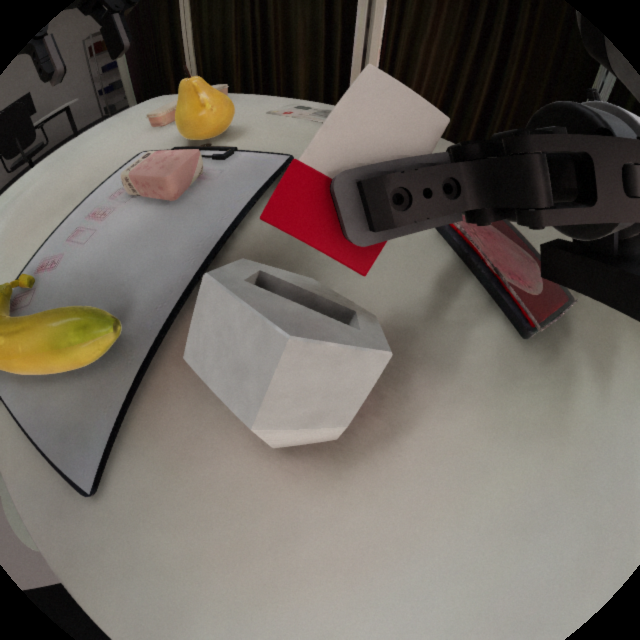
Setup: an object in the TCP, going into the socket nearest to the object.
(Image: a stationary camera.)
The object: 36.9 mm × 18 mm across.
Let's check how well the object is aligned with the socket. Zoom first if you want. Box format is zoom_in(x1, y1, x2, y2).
zoom_in(150, 80, 530, 460)
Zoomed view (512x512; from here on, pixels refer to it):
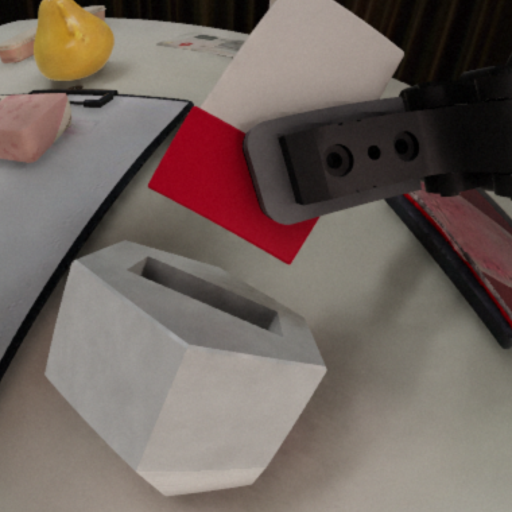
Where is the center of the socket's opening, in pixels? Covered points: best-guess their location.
(209, 292)
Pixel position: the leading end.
(218, 222)
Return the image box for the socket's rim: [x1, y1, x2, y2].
[126, 256, 283, 337]
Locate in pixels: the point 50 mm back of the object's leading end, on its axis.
(319, 57)
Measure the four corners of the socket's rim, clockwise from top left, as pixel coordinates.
(126, 269), (148, 256), (277, 311), (283, 337)
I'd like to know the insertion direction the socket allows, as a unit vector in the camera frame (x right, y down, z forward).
[-0.40, 0.86, 0.32]
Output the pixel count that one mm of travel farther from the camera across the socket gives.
1.1
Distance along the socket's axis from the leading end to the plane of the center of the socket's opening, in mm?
16 mm
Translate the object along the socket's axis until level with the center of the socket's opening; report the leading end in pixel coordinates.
(193, 281)
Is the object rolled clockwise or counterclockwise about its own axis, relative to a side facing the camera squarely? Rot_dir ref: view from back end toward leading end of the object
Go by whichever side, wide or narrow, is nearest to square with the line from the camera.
counterclockwise
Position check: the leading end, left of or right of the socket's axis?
left
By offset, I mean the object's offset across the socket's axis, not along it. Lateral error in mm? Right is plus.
-5 mm
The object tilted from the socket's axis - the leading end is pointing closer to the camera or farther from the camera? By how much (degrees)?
closer, 2°
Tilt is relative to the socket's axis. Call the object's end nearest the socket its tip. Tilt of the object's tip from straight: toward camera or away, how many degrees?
Toward, 2°
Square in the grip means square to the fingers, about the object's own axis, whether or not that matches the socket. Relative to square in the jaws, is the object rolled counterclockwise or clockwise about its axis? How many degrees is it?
clockwise, 3°
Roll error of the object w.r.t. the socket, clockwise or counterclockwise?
counterclockwise
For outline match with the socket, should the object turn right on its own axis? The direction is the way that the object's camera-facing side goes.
no
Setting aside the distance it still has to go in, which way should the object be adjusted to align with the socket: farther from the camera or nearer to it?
Nearer
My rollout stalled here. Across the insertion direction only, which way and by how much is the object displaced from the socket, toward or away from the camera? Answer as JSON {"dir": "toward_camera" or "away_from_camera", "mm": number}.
{"dir": "away_from_camera", "mm": 4}
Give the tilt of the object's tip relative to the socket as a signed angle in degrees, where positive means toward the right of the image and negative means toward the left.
-6°
